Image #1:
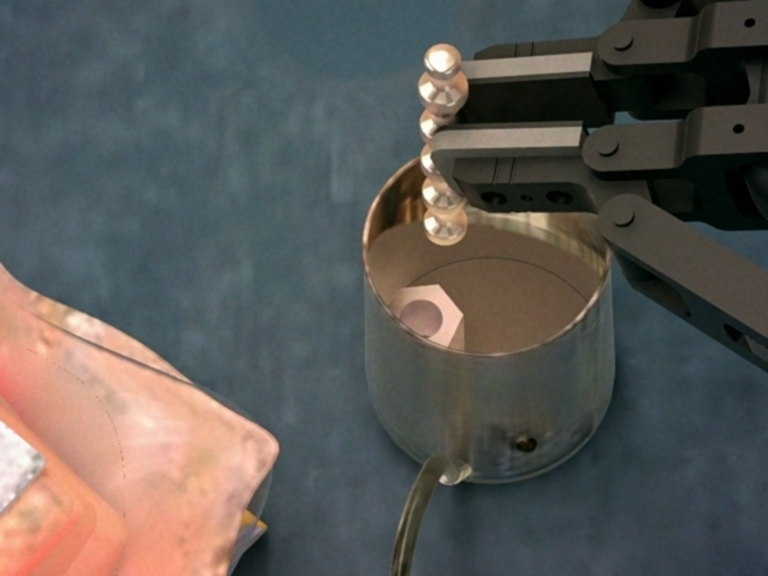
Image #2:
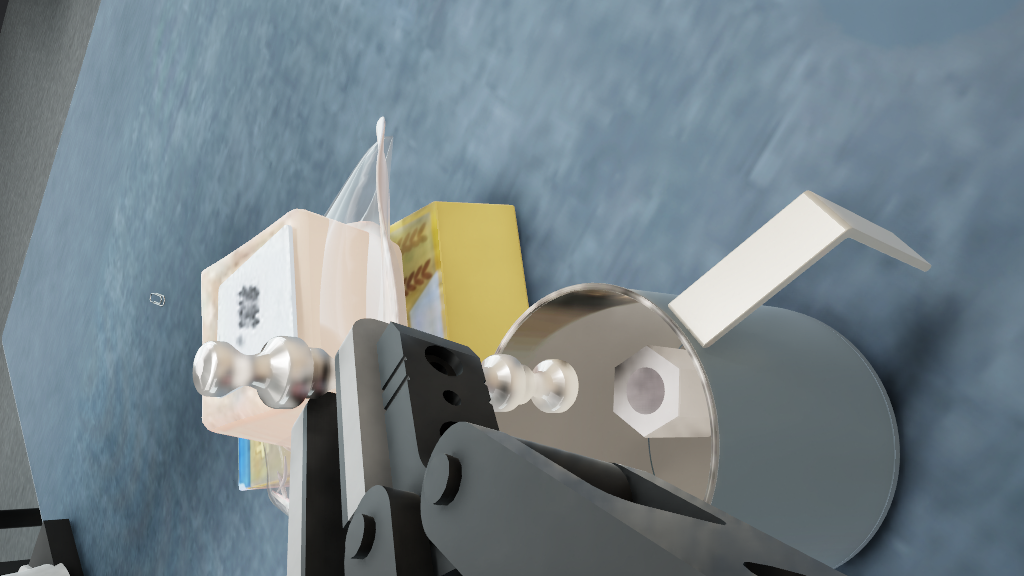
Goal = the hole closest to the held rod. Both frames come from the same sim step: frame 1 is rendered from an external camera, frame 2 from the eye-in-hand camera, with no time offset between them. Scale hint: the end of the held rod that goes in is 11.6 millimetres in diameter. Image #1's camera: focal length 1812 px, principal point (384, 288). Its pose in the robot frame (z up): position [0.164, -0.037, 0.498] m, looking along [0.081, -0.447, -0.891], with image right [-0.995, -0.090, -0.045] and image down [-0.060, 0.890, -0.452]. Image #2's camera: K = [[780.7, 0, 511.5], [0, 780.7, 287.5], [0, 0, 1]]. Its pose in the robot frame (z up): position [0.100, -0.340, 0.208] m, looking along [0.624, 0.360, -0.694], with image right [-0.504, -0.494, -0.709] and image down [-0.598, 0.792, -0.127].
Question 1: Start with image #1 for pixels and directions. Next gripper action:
Shift the held rod 7.8 mm to the left and 4.9 mm toward the viewer. Then guide it straight in.
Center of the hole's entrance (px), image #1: (421, 319)
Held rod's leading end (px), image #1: (445, 227)
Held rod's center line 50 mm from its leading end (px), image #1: (443, 127)
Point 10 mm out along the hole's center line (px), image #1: (420, 303)
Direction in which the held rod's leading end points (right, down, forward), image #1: [0.04, 0.45, 0.89]
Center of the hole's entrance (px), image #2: (645, 390)
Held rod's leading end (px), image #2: (560, 386)
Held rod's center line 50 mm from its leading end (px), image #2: (369, 376)
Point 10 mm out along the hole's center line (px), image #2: (622, 389)
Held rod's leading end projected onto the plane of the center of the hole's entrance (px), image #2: (674, 393)
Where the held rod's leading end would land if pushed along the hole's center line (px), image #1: (447, 302)
